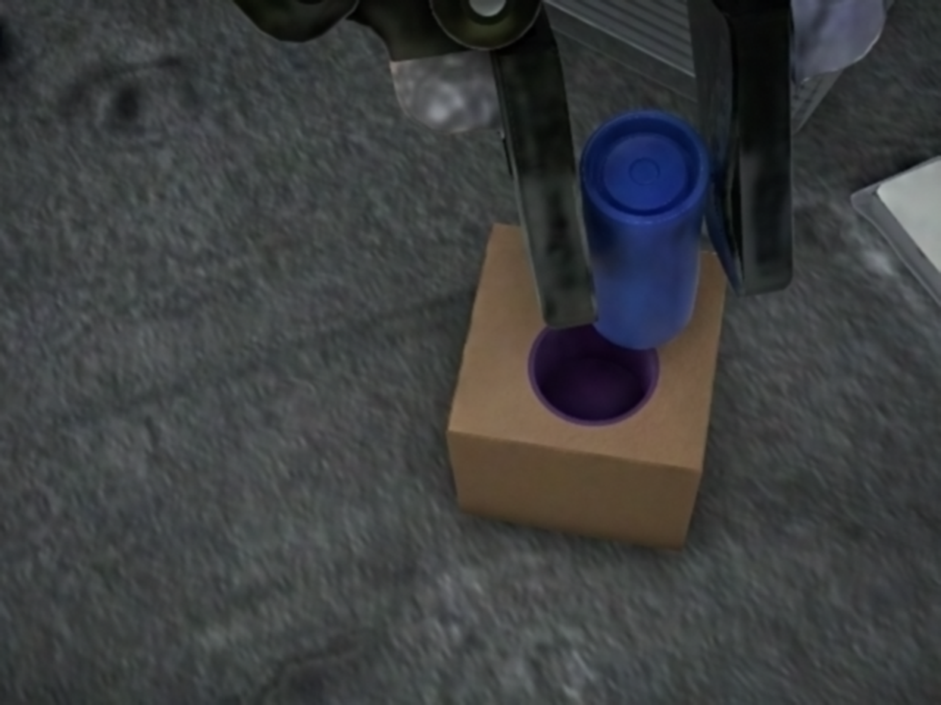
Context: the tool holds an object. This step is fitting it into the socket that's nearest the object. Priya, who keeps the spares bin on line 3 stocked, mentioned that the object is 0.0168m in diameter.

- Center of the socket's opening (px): (593, 366)
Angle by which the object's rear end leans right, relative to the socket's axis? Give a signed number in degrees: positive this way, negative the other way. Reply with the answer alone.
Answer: -1.7
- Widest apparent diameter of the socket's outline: 120 px
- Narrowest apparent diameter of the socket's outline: 107 px
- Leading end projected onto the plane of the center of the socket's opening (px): (635, 340)
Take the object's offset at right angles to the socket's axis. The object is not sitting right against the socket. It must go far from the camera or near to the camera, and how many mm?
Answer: Near to the camera, by 5 mm.
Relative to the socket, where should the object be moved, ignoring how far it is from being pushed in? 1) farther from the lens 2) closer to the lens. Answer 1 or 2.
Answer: 2
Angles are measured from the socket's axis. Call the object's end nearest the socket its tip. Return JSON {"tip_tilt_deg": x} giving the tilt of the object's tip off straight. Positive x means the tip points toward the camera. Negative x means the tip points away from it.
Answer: {"tip_tilt_deg": -7.7}
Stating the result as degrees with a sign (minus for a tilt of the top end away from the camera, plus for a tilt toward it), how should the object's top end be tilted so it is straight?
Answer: -7.7°
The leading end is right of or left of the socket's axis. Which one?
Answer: Right
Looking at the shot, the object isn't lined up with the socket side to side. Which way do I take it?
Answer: Left
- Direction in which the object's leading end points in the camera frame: [0.10, 0.33, 0.94]
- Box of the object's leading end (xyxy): [585, 249, 694, 349]
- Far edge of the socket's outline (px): (597, 313)
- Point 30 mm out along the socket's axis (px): (597, 273)
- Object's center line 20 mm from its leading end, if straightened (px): (647, 230)
